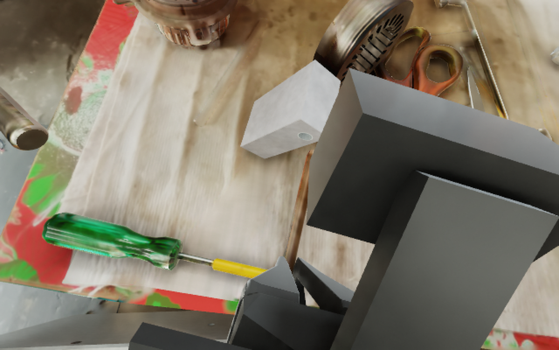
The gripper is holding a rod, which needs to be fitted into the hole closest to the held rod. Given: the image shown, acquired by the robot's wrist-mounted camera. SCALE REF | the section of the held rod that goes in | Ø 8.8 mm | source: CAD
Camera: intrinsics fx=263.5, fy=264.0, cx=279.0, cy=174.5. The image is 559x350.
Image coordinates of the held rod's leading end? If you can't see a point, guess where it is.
(313, 151)
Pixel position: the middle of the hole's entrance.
(305, 136)
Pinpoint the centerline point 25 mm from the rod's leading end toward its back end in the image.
(306, 182)
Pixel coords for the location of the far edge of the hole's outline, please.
(304, 139)
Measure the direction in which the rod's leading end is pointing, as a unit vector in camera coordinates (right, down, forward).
[0.24, -0.92, 0.32]
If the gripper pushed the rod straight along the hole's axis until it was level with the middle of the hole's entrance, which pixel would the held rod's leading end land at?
(315, 140)
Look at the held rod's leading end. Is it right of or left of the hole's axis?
Right
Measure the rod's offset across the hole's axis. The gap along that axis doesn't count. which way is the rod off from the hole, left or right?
right
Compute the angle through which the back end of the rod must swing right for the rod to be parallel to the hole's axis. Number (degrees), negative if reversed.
0
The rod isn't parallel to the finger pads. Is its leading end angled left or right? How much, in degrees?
0°
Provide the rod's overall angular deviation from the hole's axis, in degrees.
1
